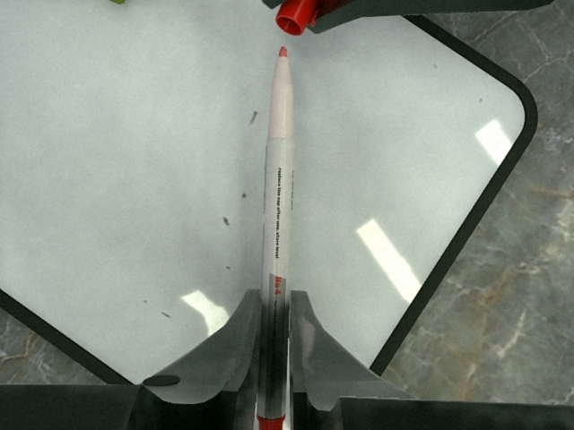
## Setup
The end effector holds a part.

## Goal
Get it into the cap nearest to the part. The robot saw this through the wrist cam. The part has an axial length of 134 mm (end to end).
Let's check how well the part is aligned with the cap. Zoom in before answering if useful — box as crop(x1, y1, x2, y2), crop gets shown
crop(150, 0, 320, 170)
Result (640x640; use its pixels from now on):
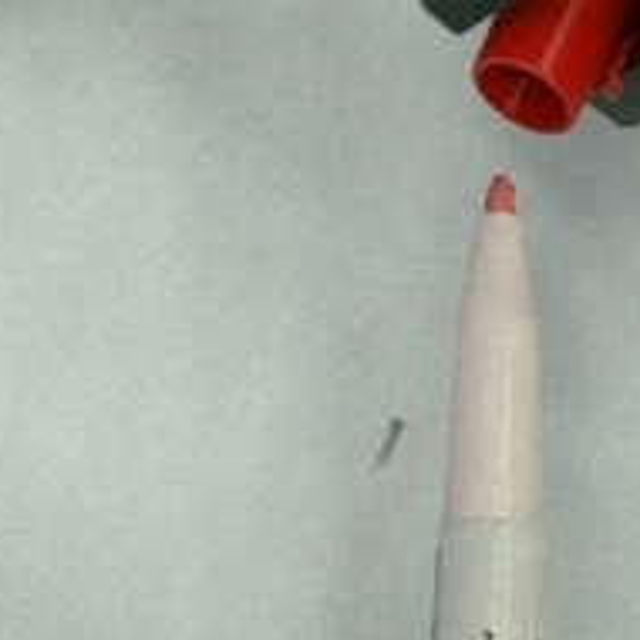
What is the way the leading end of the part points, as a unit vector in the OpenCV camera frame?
[0.03, -1.00, 0.01]
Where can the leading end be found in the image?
(501, 175)
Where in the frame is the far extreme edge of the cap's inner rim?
(513, 119)
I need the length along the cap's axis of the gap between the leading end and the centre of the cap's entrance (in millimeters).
5.6
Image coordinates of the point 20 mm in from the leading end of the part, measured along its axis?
(494, 392)
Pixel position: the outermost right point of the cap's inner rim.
(567, 122)
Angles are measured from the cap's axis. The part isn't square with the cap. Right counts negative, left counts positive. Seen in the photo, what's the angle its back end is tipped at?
-23°
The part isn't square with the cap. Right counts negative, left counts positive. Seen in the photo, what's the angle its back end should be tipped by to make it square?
23°
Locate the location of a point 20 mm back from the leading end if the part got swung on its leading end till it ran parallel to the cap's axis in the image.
(412, 368)
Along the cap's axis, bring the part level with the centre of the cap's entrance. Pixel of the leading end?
(526, 122)
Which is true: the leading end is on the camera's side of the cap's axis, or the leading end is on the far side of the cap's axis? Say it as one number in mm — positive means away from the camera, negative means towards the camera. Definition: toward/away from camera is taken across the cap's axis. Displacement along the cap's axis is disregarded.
3.7
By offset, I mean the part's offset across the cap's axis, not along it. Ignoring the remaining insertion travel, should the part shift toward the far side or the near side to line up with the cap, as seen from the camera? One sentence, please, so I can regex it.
It should shift toward the near side.
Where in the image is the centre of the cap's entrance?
(523, 97)
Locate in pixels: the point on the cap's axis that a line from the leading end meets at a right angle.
(498, 152)
